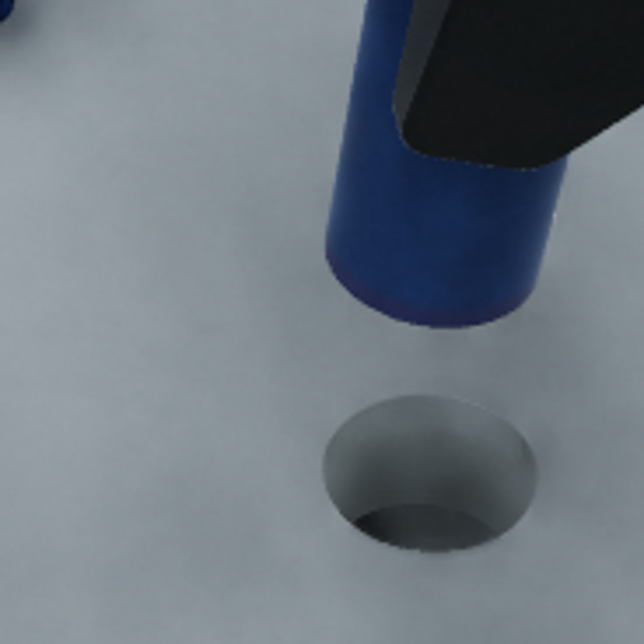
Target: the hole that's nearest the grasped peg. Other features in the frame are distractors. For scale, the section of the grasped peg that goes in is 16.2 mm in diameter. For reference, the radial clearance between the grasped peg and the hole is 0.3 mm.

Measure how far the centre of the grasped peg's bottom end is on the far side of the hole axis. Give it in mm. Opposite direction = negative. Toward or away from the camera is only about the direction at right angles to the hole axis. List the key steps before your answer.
Leading end at (430, 259), hole at (429, 469)
Gap along the axis ≈ 22.3 mm
Pushed straight in, it lands at (416, 458)
Its miss has a component of 10.7 px further from the camera
Scale that way ≈ 9.24 px/mm
Offset = 10.7 / 9.24 = 1.2 mm
Final answer: 1.2

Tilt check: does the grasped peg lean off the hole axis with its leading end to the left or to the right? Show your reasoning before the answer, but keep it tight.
Leading end at (430, 259)
10 mm back along its center line: (452, 156)
If it were straight, that would be at (437, 159)
The difference has a component of 14.3 px to the right
At about 14.08 px/mm, that's 14.3 / 14.08 = 1.0 mm
Its back end leans asin(1.0 / 10) = 6° that way, so its leading end points to the left
Final answer: left

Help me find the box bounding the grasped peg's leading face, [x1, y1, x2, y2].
[323, 188, 538, 333]

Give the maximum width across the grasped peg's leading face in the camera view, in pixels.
217 px

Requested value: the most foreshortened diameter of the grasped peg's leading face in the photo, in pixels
141 px

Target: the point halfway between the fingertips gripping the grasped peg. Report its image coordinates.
(456, 69)

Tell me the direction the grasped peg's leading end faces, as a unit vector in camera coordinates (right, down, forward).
[-0.02, 0.70, 0.72]

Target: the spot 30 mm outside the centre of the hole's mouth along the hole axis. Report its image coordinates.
(450, 194)

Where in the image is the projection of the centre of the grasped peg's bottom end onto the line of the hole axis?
(445, 270)
